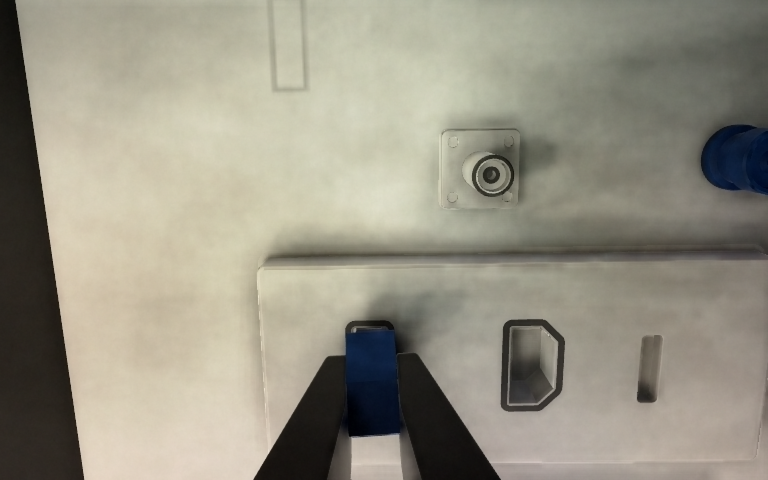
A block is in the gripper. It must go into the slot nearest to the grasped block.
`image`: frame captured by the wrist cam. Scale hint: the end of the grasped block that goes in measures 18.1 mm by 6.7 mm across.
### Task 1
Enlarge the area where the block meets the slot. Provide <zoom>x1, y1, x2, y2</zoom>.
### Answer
<zoom>240, 220, 500, 480</zoom>
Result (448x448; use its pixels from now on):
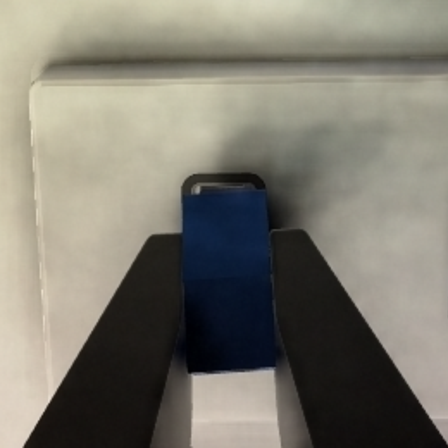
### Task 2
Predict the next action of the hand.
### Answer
Swing the block's tail end 11° farther from the camera, pivoting on its leading end. Turn it 3° clockwise, as seen from its tail end. Shift the block 1 mm left and 2 mm farther from the camera. Then guide it straight in.
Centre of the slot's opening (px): (225, 255)
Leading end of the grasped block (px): (230, 257)
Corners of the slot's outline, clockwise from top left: (194, 186), (252, 185), (254, 321), (198, 322)
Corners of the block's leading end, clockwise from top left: (199, 189), (252, 186), (261, 325), (209, 329)
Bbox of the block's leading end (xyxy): [199, 186, 261, 329]
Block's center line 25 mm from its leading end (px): (229, 321)
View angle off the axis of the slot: 25°
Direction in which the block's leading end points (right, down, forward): [-0.01, -0.03, 1.00]
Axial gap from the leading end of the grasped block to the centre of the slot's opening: 4 mm
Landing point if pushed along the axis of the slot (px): (231, 243)
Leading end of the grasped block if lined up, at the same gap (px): (224, 270)
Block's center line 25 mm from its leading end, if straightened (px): (225, 364)
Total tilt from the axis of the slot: 11°
